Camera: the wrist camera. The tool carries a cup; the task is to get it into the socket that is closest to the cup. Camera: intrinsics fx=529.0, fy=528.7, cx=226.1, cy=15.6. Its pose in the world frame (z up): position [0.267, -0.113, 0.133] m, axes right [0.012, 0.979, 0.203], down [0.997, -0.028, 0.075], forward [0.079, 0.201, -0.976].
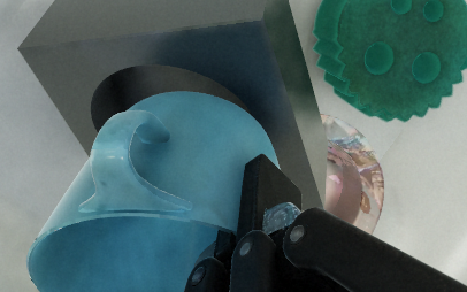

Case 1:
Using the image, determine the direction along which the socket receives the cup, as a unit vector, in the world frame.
[-0.53, 0.36, -0.77]

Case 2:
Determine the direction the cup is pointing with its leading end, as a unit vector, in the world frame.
[-0.56, 0.27, -0.78]

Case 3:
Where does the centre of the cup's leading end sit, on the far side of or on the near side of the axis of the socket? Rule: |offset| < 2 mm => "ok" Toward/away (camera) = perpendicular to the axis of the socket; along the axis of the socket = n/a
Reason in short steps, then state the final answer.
Leading end at x=195, y=140, socket at x=174, y=130
Gap along the axis ≈ 10.6 mm
Pushed straight in, it lands at x=200, y=122
Its miss has a component of 15.8 px to the near side
Scale that way ≈ 1.4 px/mm
Offset = 15.8 / 1.4 = 11.3 mm
Final answer: near side

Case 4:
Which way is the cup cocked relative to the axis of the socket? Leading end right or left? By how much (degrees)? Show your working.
Leading end at x=195, y=140
50 mm back along its center line: x=174, y=250
If it were straight, that would be at x=162, y=247
The difference has a component of 12.3 px right
At about 2.74 px/mm, that's 12.3 / 2.74 = 4.5 mm
Its rear end leans asin(4.5 / 50) = 5° that way, so its leading end points left
Final answer: 5 degrees left

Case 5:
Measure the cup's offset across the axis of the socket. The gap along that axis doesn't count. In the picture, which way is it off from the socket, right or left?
right

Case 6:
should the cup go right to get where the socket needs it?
no

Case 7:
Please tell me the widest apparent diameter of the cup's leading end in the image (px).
148

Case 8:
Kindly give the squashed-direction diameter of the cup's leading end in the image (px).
92

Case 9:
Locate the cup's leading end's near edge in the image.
x=211, y=92

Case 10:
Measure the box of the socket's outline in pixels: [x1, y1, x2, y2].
[90, 65, 261, 184]

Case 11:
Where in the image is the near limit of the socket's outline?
x=192, y=70

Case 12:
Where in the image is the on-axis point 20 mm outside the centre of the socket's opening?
x=162, y=165

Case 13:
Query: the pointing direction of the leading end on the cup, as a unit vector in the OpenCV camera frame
[0.10, -0.62, 0.78]

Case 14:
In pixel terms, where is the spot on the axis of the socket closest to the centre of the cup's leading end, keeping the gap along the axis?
x=168, y=148

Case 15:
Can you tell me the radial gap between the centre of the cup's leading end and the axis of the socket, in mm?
15.2
